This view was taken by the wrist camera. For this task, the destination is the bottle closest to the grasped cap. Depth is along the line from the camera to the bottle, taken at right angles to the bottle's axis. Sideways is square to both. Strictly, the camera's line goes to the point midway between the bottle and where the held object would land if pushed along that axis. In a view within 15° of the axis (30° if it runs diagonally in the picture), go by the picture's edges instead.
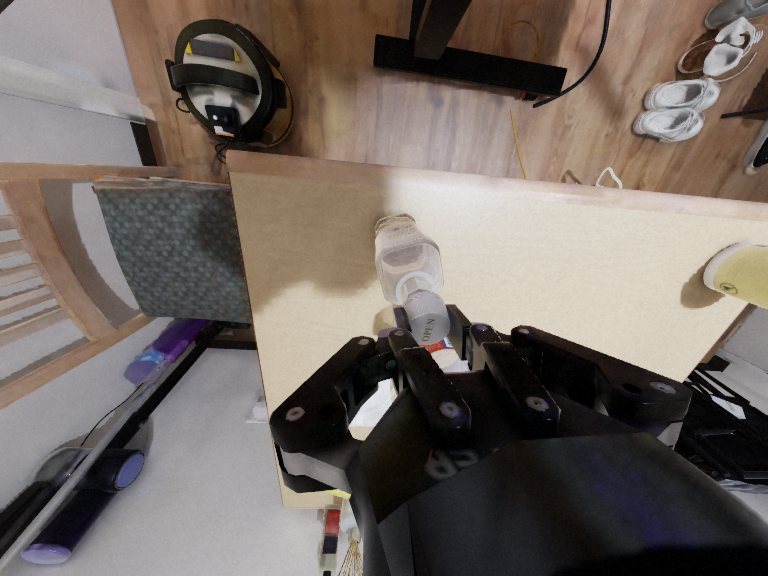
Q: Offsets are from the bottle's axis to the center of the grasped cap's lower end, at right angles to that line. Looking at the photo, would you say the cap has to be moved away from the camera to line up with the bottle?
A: No

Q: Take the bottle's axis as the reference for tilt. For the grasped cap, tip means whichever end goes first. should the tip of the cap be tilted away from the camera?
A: yes

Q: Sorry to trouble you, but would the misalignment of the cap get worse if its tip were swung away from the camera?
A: No

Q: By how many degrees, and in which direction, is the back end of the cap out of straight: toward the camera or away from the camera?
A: 10°, away from the camera
